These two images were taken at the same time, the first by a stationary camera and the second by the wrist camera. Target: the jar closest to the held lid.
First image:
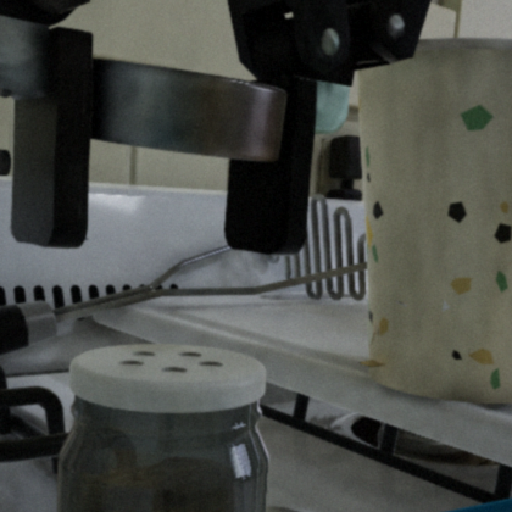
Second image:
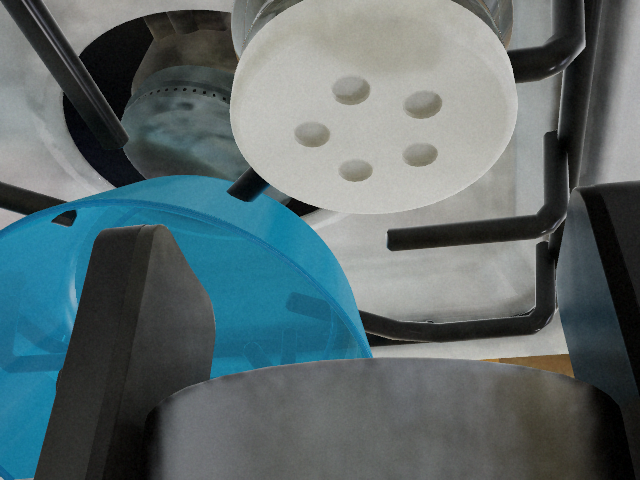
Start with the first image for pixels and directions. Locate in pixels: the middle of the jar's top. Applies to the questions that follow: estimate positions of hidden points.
(169, 360)
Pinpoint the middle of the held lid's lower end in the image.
(170, 146)
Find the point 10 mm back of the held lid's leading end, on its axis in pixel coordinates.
(176, 95)
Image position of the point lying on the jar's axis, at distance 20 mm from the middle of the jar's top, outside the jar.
(174, 262)
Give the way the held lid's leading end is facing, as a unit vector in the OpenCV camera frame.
[-0.14, 0.97, 0.22]
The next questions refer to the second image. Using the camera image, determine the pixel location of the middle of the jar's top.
(371, 133)
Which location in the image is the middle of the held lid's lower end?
(377, 427)
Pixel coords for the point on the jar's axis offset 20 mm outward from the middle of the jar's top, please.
(374, 254)
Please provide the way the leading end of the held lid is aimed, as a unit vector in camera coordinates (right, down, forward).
[0.00, -0.88, 0.47]
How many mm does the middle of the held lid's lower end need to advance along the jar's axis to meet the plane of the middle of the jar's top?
42.9 mm
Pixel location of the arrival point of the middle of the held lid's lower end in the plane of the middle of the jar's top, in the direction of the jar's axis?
(370, 109)
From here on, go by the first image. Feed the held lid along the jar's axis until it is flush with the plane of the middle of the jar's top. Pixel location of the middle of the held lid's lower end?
(160, 356)
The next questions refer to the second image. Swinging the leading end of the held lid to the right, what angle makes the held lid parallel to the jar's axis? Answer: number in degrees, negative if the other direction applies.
+1
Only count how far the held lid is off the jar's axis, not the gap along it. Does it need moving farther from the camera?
Yes.
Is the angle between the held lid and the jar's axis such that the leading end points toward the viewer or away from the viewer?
toward
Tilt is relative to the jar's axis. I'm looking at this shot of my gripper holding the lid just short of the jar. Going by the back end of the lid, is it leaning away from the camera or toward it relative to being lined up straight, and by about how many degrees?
Away from the camera, 7°
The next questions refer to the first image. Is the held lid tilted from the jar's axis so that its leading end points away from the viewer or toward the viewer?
away
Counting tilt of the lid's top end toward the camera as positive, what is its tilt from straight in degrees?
6°
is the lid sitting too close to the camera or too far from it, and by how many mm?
too far from the camera, 4.1 mm
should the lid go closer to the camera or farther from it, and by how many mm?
closer to the camera, 4.1 mm
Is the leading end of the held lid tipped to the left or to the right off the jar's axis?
left
